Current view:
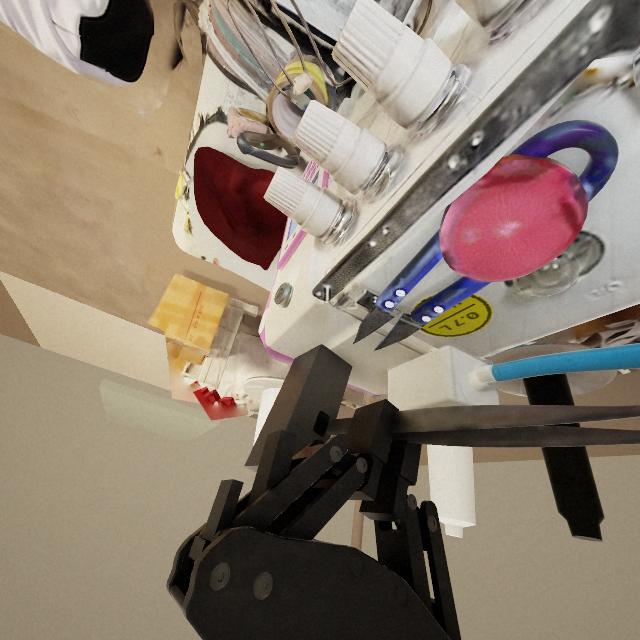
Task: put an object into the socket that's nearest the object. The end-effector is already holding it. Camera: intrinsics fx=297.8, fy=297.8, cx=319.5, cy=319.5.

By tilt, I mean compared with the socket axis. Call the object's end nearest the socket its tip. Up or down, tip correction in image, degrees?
Down 4°
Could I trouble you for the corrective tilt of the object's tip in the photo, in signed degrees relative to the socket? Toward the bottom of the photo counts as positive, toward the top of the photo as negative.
+4°
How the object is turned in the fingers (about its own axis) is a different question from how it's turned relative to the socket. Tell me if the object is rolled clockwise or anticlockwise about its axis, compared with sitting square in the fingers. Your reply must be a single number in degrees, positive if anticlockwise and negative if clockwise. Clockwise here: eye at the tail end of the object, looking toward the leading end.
3
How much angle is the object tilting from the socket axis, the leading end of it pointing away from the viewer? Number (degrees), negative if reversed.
9
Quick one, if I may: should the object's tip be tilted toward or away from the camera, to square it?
Toward
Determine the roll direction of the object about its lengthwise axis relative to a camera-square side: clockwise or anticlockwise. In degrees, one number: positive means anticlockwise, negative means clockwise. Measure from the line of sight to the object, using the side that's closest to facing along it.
-29
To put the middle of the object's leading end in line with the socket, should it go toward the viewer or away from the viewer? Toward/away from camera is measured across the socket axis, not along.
Away
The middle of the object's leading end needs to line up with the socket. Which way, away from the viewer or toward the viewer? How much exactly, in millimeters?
Away, 1.5 mm
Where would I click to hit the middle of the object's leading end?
[330, 427]
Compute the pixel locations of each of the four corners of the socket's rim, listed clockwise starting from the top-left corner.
[319, 409], [330, 416], [323, 438], [312, 430]
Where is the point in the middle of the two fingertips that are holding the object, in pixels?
[389, 416]
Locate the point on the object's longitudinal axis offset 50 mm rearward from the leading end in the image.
[392, 426]
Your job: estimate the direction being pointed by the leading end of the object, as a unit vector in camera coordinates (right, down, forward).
[-0.45, 0.31, 0.84]
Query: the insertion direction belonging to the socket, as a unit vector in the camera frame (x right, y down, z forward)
[-0.57, 0.37, 0.73]
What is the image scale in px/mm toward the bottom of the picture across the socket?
1.9
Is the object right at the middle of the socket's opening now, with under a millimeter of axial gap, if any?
No
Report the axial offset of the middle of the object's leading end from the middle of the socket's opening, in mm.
9.0 mm
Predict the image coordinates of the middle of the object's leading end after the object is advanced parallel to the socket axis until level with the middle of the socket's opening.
[320, 428]
